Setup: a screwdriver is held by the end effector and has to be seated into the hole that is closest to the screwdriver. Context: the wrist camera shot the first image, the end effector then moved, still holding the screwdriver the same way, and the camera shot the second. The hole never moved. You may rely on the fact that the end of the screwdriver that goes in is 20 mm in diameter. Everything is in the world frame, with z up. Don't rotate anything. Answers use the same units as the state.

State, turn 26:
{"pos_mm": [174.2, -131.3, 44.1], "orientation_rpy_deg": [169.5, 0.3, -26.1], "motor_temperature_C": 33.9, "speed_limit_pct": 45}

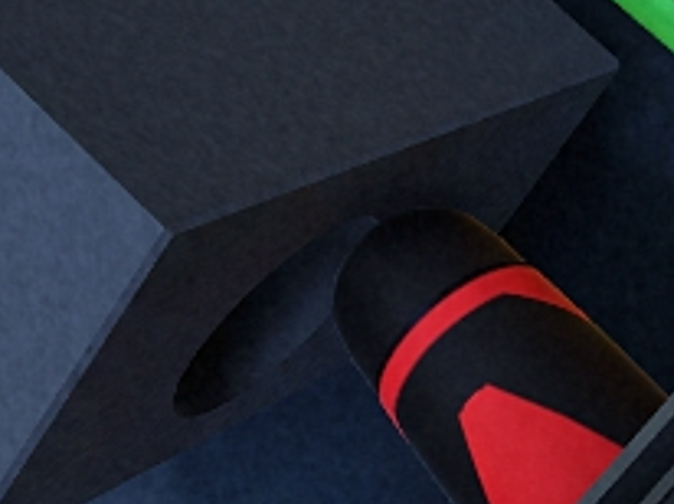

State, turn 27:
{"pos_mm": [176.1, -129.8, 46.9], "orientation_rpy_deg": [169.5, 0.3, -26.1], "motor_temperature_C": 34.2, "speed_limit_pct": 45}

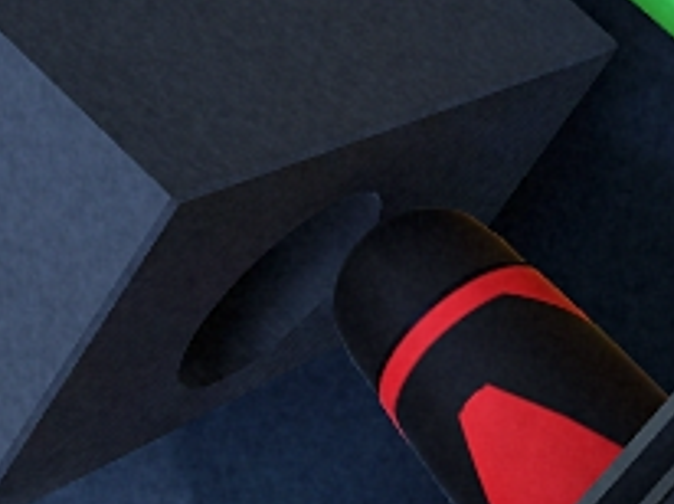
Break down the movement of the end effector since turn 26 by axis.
[1.9, 1.5, 2.8]
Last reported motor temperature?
34.2 C
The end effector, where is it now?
[176.1, -129.8, 46.9]
